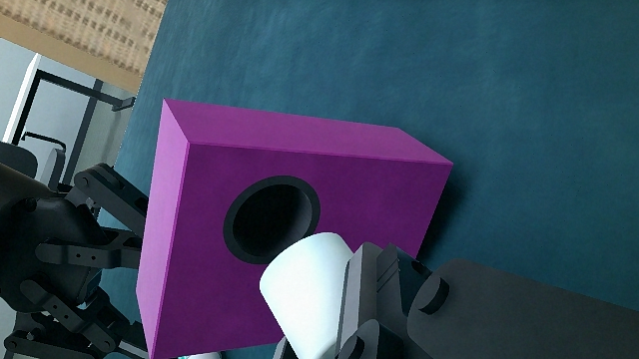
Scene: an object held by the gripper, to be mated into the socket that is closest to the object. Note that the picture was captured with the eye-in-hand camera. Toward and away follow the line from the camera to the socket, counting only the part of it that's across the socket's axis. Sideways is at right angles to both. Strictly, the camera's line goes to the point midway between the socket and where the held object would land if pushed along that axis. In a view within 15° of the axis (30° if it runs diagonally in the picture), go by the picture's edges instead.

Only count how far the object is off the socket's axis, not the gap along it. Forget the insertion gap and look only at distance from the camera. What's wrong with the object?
Too close to the camera.
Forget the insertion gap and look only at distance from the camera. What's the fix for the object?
Move it away from the camera.
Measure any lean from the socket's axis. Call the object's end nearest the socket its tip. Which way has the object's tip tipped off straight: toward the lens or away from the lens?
Toward the lens, by 18°.
